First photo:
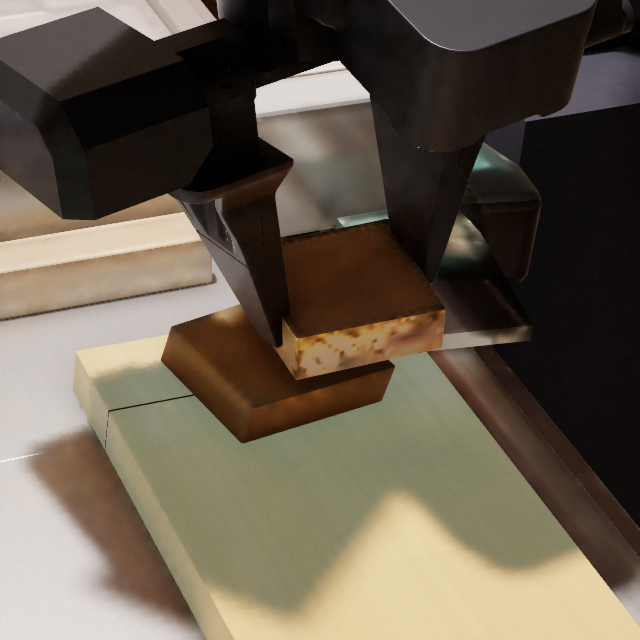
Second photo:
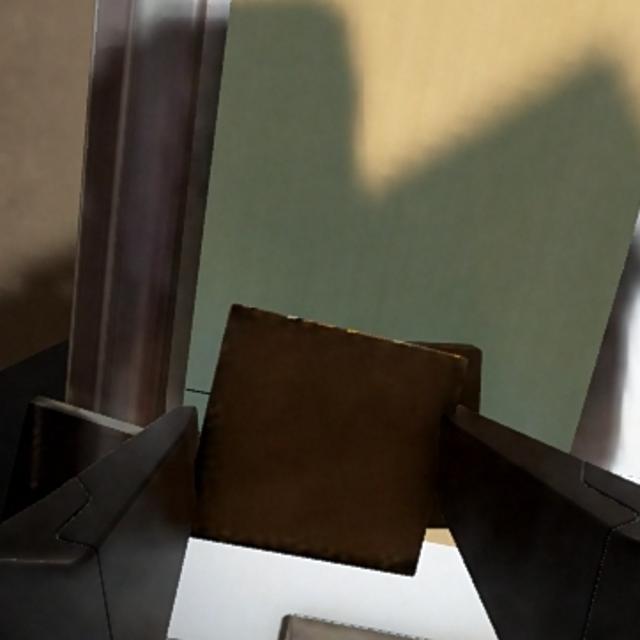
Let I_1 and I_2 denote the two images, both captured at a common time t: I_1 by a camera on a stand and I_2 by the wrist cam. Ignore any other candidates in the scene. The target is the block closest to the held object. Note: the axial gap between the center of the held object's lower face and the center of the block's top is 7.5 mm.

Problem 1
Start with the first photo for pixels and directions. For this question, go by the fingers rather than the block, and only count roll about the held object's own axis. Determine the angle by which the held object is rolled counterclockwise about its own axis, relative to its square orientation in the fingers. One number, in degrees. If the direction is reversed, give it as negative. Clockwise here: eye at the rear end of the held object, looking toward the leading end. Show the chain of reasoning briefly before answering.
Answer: Across its leading end, its midline runs from (260, 335) to (417, 304)
Square in the fingers, that would run from (269, 347) to (407, 293)
So it's rolled about 15° clockwise
Answer: -15
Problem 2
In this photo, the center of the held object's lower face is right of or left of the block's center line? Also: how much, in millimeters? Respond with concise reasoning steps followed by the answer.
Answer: Leading end at (339, 320), block at (282, 344)
Gap along the axis ≈ 7.5 mm
Pushed straight on, it lands at (337, 341)
Its miss has a component of 54.4 px right
Scale that way ≈ 3.53 px/mm
Offset = 54.4 / 3.53 = 15.4 mm
Answer: Right, 15.4 mm
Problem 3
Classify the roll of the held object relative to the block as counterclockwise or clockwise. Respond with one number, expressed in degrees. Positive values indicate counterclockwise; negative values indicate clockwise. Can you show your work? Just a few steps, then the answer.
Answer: Across its leading end, its midline runs from (260, 335) to (417, 304)
Matched to the block, that would run from (270, 348) to (406, 293)
So it's rolled about 15° clockwise
Answer: -15
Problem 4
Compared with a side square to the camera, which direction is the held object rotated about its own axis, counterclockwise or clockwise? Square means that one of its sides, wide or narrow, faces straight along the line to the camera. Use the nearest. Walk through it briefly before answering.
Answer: Across its leading end, its midline runs from (260, 335) to (417, 304)
Square to the camera, that would run from (257, 318) to (422, 322)
So it's rolled about 20° counterclockwise
Answer: Counterclockwise
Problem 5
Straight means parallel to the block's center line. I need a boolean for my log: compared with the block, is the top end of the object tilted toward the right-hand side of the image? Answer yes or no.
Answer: no
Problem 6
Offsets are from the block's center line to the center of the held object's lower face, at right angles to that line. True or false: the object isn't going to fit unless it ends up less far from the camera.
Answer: True
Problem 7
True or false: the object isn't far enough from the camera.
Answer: False
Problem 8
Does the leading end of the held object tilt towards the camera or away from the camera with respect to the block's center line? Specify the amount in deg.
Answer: Away, 1 degree
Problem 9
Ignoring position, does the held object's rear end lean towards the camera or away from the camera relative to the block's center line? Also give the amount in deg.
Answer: Towards, 1 degree
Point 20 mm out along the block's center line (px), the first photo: (287, 286)
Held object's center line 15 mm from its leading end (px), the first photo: (340, 276)
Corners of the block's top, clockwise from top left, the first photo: (168, 324), (303, 280), (397, 364), (258, 414)
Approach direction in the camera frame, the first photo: [-0.08, 0.81, 0.58]
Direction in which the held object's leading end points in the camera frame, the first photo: [-0.01, 0.80, 0.60]
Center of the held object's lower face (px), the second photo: (310, 426)
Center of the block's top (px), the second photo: (376, 438)
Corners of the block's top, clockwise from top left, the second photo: (270, 340), (485, 336), (477, 532), (278, 532)
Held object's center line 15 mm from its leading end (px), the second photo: (316, 457)
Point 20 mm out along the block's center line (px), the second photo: (389, 479)
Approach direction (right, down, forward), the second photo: [0.07, -0.20, 0.98]
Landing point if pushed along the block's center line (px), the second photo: (310, 414)
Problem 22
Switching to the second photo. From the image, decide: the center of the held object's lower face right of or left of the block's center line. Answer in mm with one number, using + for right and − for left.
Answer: -13.7
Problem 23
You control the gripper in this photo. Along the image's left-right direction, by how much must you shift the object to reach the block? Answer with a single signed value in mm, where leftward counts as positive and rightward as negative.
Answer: -13.7 mm
